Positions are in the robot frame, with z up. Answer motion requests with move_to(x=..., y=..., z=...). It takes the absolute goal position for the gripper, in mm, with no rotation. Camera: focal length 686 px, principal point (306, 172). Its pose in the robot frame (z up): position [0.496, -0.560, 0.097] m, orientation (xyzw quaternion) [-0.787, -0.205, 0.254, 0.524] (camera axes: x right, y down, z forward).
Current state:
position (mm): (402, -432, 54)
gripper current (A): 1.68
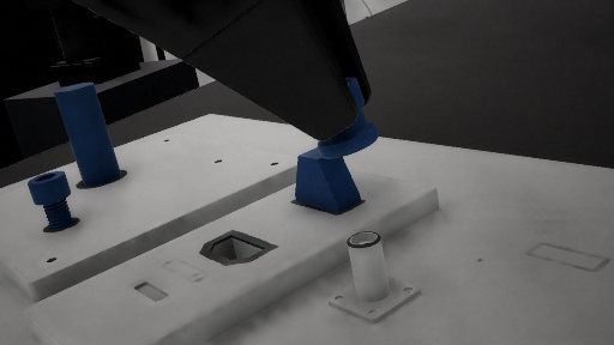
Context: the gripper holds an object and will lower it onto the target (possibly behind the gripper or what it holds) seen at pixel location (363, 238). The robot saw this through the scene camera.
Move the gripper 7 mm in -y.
move_to(x=402, y=-439, z=54)
